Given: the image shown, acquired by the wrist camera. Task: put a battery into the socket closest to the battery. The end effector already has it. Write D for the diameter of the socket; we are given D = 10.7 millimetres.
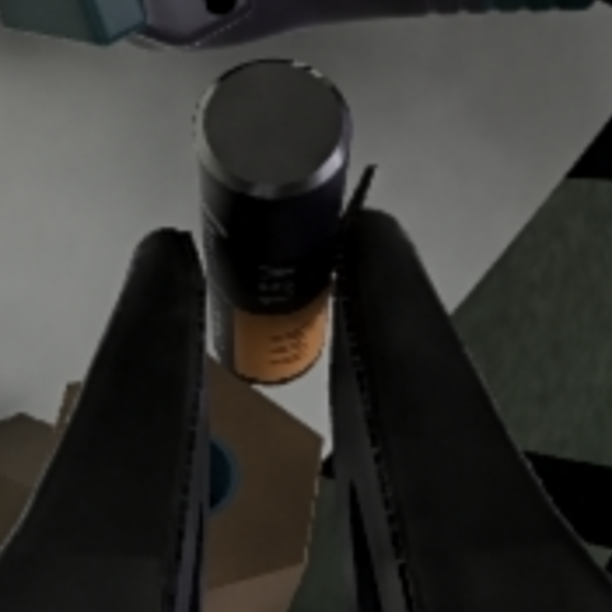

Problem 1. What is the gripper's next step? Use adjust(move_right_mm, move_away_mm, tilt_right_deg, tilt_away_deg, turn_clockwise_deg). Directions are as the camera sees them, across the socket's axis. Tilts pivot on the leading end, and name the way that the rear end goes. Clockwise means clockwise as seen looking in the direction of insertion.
adjust(-5.2, 1.4, 5, 18, 0)
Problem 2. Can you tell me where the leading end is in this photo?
(268, 339)
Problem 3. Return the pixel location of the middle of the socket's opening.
(182, 472)
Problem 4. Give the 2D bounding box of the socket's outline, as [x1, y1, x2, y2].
[132, 431, 231, 514]
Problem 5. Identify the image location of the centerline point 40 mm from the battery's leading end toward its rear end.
(272, 151)
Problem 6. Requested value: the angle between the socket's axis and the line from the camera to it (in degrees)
29°
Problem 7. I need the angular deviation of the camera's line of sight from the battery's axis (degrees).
18°
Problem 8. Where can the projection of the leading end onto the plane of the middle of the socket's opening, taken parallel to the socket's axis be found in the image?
(226, 494)
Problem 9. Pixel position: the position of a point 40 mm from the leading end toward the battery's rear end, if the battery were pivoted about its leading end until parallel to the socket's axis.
(348, 23)
